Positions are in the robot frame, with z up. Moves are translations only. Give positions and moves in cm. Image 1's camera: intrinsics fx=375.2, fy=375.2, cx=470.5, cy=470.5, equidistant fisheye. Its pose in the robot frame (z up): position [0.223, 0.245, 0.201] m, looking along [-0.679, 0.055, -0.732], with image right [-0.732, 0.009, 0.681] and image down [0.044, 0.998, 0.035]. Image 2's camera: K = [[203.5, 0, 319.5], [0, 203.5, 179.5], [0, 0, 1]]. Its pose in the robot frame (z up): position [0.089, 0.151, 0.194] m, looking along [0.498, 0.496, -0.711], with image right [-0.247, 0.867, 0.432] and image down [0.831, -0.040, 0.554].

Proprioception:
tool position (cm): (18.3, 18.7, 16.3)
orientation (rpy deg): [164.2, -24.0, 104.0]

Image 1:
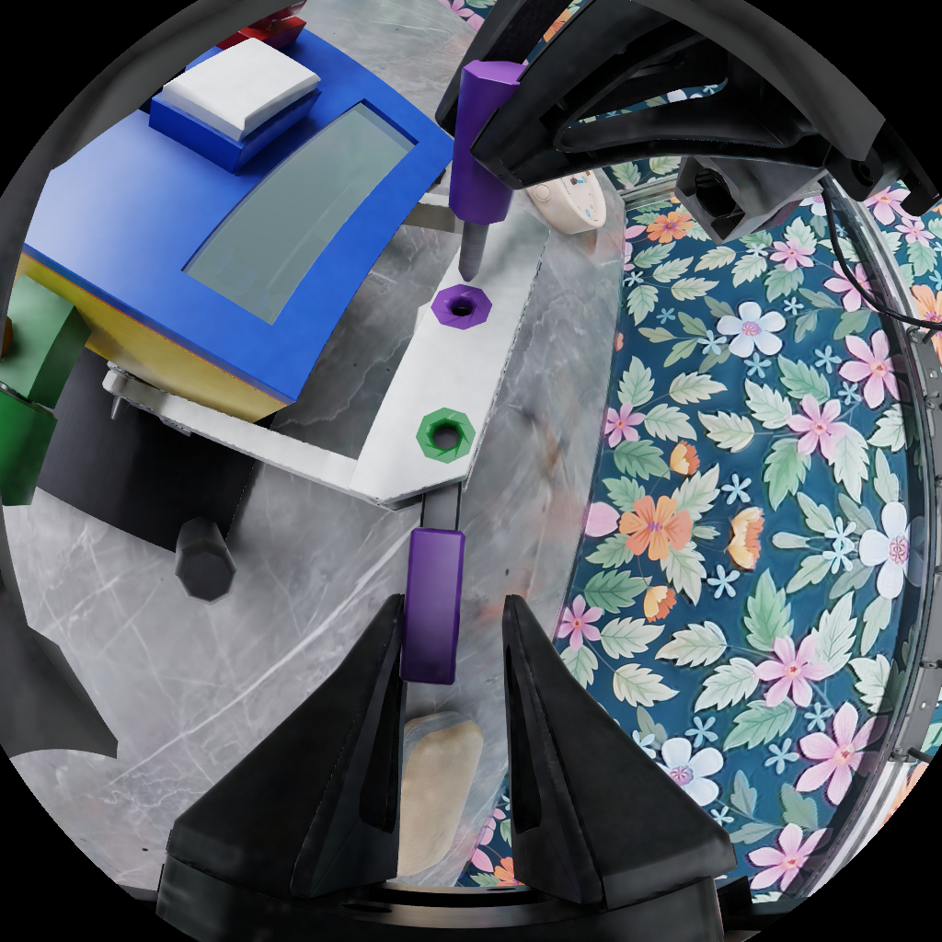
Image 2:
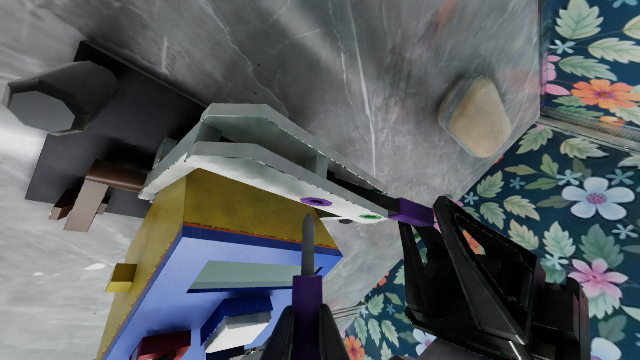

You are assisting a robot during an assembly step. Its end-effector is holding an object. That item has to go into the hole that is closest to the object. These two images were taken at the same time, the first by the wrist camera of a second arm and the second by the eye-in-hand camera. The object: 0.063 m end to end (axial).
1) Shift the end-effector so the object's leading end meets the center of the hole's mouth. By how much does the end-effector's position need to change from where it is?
(-0.2, 0.6, -0.5)
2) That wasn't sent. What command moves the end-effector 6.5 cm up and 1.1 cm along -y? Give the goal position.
(18.3, 17.6, 22.8)
